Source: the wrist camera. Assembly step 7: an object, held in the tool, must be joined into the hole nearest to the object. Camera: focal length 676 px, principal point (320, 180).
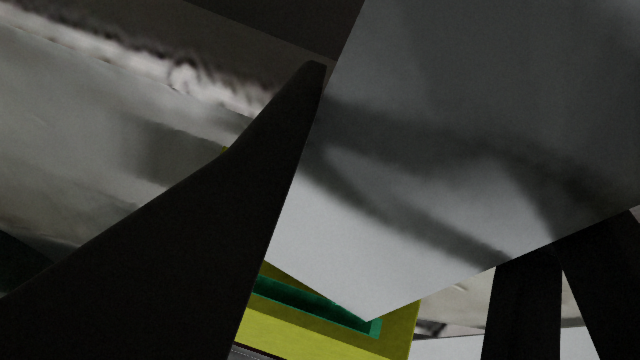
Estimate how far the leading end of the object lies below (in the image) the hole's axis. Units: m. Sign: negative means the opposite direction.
-0.004
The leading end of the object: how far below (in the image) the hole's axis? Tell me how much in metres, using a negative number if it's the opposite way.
-0.004
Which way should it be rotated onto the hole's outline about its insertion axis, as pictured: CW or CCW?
CCW
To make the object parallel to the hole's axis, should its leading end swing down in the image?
yes
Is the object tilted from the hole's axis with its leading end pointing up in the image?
yes
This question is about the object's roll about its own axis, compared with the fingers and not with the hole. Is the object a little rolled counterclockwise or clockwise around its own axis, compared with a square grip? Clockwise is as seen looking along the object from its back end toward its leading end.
clockwise
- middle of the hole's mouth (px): (310, 303)
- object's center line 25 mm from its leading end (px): (331, 262)
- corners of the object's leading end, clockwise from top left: (259, 239), (373, 308), (366, 321), (251, 251)
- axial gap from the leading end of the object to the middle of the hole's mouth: 0.011 m
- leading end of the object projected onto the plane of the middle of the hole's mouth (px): (302, 290)
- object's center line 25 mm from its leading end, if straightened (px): (339, 254)
